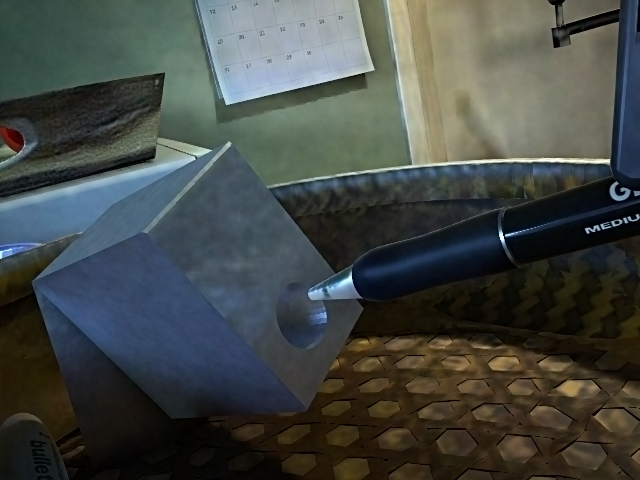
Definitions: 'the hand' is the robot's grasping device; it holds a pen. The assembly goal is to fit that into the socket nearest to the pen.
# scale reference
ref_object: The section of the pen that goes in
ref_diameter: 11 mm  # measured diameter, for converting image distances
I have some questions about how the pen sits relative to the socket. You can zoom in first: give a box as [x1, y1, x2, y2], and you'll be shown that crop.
[160, 120, 480, 440]
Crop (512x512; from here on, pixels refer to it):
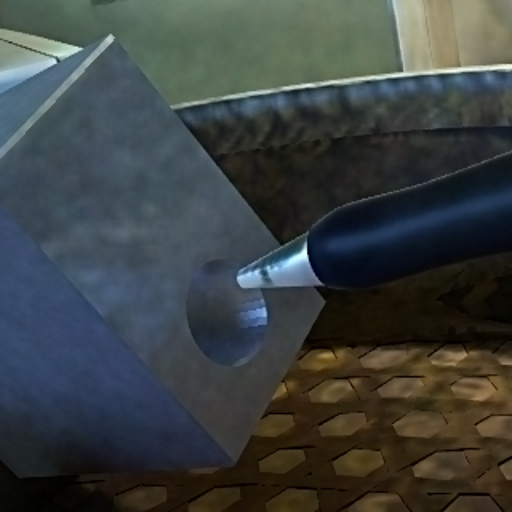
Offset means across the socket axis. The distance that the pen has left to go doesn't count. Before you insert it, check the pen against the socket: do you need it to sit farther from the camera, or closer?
Farther
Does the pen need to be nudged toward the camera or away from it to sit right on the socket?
Away from it
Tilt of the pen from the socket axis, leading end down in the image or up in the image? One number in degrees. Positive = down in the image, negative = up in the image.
2
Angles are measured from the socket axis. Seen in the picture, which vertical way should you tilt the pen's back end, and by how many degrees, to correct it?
Down, 2°
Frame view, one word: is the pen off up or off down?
up
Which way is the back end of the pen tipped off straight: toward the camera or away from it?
The back end is tipped away from the camera.
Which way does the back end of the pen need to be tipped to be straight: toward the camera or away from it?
The back end needs to be tipped toward the camera.
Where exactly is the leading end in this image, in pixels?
x=243, y=279
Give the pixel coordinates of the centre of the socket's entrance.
x=227, y=312
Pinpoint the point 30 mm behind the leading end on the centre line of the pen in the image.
x=428, y=226
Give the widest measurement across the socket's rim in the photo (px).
109 px
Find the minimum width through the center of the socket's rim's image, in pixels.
79 px
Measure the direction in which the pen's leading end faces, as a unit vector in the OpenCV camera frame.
[-0.75, 0.26, 0.61]
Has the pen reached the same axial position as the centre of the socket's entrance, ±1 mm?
No
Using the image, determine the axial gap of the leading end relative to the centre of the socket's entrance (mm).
10 mm
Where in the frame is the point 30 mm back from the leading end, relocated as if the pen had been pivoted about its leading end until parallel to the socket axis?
x=416, y=238
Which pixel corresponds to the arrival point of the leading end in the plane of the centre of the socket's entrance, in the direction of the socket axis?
x=196, y=290
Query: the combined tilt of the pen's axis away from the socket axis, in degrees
6°
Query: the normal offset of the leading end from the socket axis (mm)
7 mm
